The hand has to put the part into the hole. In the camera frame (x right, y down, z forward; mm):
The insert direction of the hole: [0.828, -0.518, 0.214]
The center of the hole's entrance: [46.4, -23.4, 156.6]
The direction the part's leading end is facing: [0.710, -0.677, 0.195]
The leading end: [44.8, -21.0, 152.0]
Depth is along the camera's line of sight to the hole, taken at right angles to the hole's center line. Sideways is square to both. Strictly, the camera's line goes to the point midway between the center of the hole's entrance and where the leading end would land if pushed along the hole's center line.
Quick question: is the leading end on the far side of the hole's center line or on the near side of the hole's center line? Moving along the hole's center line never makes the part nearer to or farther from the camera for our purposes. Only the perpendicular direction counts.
near side
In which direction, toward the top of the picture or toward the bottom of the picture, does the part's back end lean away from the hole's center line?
down
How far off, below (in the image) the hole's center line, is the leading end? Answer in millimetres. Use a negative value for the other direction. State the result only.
+1
